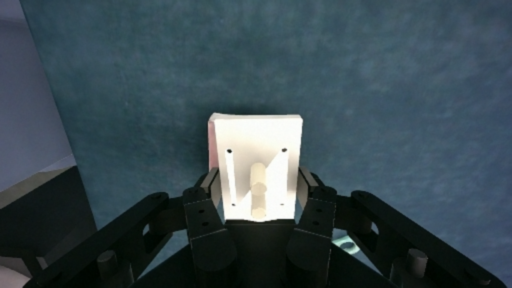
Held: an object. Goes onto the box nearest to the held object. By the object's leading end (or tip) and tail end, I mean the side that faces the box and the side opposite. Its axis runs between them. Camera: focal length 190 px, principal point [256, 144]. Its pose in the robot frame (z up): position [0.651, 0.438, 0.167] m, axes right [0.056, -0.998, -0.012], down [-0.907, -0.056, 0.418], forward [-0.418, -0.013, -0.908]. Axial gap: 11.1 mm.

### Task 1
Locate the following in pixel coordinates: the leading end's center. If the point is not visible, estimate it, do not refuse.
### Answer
[258, 173]
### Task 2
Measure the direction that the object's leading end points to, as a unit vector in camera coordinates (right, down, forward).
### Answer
[0.00, -0.41, 0.91]
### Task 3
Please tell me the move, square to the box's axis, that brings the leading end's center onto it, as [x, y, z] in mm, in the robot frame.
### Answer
[1.5, 17.4, 0.0]
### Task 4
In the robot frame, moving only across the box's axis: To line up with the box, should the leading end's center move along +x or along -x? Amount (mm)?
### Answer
+x, 1.5 mm
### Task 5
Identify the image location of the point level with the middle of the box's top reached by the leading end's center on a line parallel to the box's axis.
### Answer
[258, 166]
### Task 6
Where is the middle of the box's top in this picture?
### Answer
[238, 164]
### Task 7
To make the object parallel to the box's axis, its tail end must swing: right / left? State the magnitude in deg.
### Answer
0°
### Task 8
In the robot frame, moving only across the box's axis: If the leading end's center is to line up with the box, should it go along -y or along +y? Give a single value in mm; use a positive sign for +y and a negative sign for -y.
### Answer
17.4
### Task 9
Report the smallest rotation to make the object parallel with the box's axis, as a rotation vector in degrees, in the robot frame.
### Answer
[0, -1, 0]
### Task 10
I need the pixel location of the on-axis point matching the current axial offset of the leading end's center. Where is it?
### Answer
[237, 171]
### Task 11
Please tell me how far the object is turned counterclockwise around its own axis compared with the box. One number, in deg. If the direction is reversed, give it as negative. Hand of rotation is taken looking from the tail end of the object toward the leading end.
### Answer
6
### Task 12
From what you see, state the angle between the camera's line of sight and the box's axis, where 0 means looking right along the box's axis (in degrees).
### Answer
31°
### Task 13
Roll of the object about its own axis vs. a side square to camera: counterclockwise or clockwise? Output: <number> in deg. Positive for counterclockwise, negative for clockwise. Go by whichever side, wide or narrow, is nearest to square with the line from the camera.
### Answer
0
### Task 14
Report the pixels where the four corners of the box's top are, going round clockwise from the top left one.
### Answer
[207, 120], [274, 126], [264, 199], [209, 195]
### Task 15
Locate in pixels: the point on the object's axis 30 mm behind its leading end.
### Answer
[259, 198]
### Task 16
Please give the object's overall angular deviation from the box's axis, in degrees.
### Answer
1°
